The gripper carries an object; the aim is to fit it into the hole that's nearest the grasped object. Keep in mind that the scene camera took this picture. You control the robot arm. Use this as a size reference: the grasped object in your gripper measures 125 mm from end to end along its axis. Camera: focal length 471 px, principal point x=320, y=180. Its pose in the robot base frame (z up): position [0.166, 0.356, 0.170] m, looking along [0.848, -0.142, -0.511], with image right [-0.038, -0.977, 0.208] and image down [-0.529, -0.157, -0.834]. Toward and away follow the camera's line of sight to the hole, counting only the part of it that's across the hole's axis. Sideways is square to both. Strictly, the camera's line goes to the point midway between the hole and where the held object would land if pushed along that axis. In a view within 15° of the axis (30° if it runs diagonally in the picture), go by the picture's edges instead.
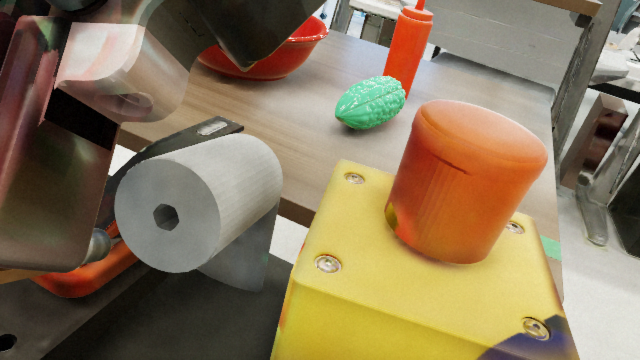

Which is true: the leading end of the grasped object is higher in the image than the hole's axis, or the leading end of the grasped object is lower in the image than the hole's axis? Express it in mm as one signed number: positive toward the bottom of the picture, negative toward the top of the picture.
-1.7
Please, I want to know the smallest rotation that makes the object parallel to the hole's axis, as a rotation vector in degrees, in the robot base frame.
[-4, -13, 3]
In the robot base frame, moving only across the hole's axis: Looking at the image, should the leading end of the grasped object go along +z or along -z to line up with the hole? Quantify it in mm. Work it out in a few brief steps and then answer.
Move toward the bottom of the picture ≈ 1.7 mm, along [-0.41, -0.60, -0.69]
Move to the far side ≈ 4.6 mm, along [0.08, 0.72, -0.68]
z: 1.7 × -0.69 + 4.6 × -0.68 = -4.3 mm
So: -z, 4.3 mm
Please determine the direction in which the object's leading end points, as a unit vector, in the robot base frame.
[0.81, -0.36, -0.47]
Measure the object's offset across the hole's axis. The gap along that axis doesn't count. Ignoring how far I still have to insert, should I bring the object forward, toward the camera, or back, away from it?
I should bring it back.
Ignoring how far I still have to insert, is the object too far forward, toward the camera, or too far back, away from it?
It's too far forward.
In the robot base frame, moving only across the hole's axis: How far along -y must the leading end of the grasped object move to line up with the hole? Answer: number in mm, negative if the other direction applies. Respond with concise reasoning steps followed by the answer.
Move toward the bottom of the picture ≈ 1.7 mm, along [-0.41, -0.60, -0.69]
Move to the far side ≈ 4.6 mm, along [0.08, 0.72, -0.68]
y: 1.7 × -0.6 + 4.6 × 0.72 = 2.3 mm
So: -2.3
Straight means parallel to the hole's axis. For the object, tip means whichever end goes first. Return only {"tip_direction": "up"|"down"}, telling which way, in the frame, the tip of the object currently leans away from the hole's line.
{"tip_direction": "down"}
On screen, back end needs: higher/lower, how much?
Lower, 12°
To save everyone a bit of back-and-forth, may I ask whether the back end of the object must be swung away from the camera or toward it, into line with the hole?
Away
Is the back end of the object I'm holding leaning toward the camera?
Yes.
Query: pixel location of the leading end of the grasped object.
x=98, y=244
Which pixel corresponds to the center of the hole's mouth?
x=166, y=217
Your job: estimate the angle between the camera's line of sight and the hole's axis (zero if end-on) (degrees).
36°
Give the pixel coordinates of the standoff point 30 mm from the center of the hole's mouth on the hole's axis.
x=87, y=259
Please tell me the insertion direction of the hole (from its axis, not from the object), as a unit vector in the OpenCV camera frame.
[0.24, -0.22, 0.95]
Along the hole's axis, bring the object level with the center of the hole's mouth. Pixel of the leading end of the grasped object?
x=175, y=205
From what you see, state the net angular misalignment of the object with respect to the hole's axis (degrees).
14°
